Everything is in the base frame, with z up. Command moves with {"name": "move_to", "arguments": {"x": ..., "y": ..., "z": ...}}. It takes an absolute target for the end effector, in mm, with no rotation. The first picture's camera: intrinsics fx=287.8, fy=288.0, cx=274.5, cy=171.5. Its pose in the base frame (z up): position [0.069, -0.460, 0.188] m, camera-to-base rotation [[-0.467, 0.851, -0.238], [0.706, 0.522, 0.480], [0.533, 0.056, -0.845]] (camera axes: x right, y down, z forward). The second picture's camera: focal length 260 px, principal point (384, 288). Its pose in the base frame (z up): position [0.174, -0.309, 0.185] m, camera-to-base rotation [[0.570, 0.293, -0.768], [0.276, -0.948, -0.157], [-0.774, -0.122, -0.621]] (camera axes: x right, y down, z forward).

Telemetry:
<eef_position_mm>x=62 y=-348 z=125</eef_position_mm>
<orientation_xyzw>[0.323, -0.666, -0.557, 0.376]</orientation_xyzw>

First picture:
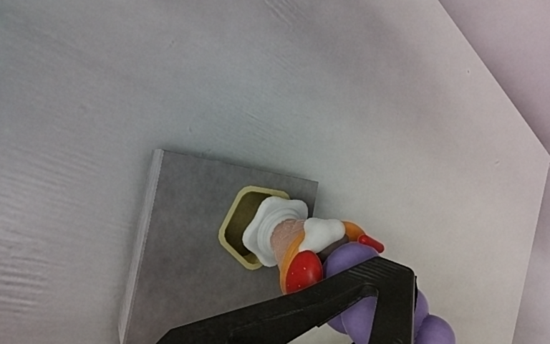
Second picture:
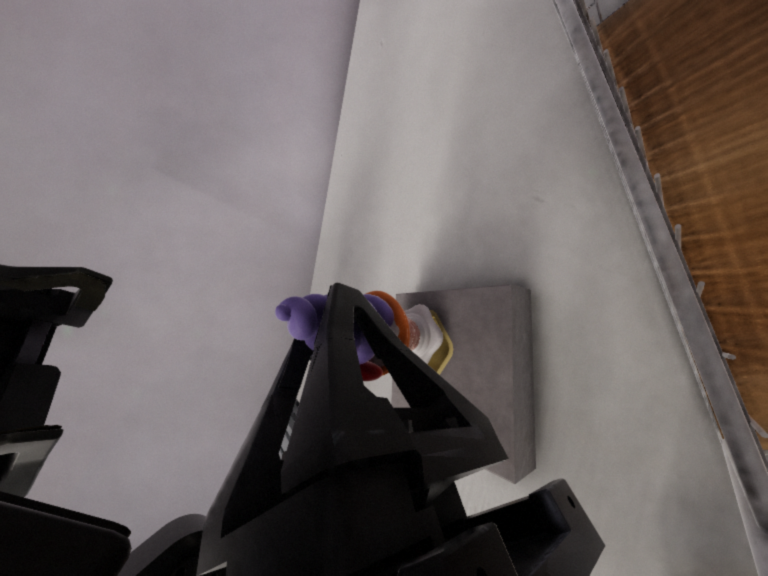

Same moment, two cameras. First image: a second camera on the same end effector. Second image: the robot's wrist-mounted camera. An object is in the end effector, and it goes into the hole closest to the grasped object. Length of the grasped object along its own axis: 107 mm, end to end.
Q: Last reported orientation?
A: [0.323, -0.666, -0.557, 0.376]
